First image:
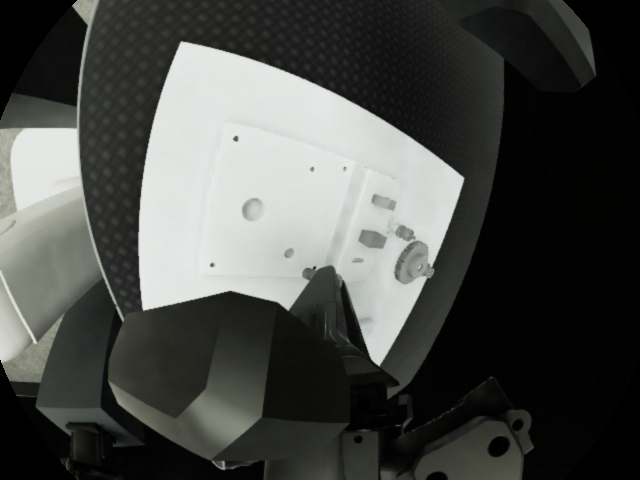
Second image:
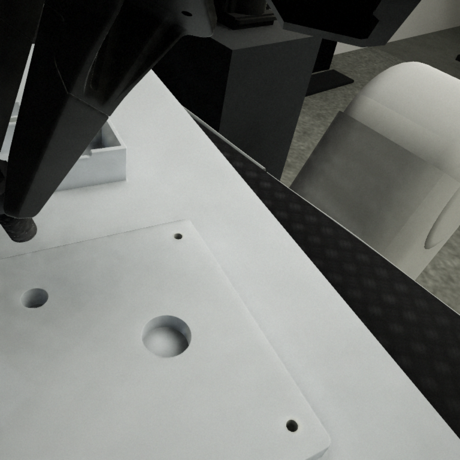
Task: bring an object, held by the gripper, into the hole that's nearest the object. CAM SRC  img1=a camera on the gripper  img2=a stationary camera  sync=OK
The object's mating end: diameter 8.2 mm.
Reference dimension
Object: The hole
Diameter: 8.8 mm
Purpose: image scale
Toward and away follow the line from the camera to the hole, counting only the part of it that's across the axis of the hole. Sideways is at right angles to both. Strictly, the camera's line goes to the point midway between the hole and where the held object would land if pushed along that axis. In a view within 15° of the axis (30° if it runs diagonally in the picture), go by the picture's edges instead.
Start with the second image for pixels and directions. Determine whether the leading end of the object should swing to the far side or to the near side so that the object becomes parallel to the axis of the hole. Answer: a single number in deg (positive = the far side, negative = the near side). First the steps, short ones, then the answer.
Leading end at (23, 231)
10 mm back along its center line: (12, 214)
If it were straight, that would be at (18, 207)
The difference has a component of 5.4 px to the near side
At about 2.2 px/mm, that's 5.4 / 2.2 = 2.5 mm
Its tail end leans asin(2.5 / 10) = 14° that way, so its leading end points to the far side
So: -14
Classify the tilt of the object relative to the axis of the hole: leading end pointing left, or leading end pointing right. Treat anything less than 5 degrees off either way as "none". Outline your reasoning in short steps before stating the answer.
Leading end at (23, 231)
10 mm back along its center line: (12, 214)
If it were straight, that would be at (18, 207)
The difference has a component of 7.4 px left
At about 3.77 px/mm, that's 7.4 / 3.77 = 2.0 mm
Its tail end leans asin(2.0 / 10) = 12° that way, so its leading end points right
So: right
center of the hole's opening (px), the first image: (289, 253)
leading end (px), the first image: (306, 273)
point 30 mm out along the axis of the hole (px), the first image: (306, 271)
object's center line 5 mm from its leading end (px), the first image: (311, 274)
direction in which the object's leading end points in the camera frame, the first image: [-0.71, -0.16, 0.68]
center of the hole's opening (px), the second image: (34, 297)
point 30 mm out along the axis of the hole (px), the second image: (21, 237)
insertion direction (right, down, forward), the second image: [-0.16, 0.73, 0.66]
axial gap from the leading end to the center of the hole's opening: 31.7 mm
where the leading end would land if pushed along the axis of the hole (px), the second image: (36, 296)
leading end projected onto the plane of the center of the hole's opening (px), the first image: (288, 253)
